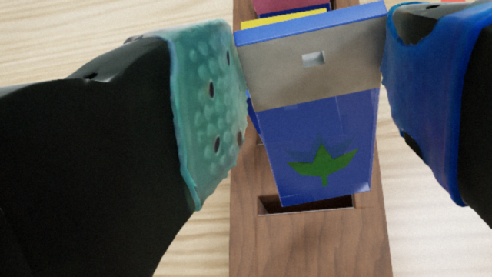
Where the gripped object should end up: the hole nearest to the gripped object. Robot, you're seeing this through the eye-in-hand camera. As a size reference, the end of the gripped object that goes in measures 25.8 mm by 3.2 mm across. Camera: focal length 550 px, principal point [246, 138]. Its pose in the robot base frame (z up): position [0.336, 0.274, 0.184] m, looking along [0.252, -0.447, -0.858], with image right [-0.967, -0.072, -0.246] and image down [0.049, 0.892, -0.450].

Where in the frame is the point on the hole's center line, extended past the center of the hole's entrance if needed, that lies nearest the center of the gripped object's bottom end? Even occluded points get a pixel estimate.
[301, 196]
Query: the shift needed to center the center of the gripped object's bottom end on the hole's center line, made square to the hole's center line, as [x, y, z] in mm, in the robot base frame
[6.7, 0.5, 0.0]
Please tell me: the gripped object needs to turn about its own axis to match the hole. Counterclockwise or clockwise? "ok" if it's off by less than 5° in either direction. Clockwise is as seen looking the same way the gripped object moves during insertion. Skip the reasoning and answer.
Clockwise
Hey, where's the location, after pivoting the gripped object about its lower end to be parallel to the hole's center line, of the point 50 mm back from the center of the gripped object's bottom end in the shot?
[295, 107]
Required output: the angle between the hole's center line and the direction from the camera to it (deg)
22°
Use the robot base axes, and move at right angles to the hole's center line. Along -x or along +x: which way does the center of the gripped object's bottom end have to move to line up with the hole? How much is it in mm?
+x, 7 mm
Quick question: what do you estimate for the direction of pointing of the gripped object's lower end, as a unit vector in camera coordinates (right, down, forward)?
[0.16, 0.47, 0.87]
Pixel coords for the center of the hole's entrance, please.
[304, 201]
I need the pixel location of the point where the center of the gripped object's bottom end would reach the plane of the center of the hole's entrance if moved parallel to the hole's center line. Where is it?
[326, 199]
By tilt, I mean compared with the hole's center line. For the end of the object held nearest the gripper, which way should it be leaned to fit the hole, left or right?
left
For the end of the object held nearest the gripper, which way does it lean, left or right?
right
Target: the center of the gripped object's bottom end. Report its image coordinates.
[325, 194]
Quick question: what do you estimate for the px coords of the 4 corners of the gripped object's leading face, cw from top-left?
[280, 197], [368, 180], [370, 190], [282, 207]
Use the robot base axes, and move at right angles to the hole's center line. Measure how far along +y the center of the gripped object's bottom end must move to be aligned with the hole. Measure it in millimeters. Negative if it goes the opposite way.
1
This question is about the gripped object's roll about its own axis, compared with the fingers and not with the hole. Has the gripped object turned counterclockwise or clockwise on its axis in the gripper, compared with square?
Counterclockwise
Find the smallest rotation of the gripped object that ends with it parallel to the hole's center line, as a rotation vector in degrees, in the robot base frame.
[-1, 5, 0]
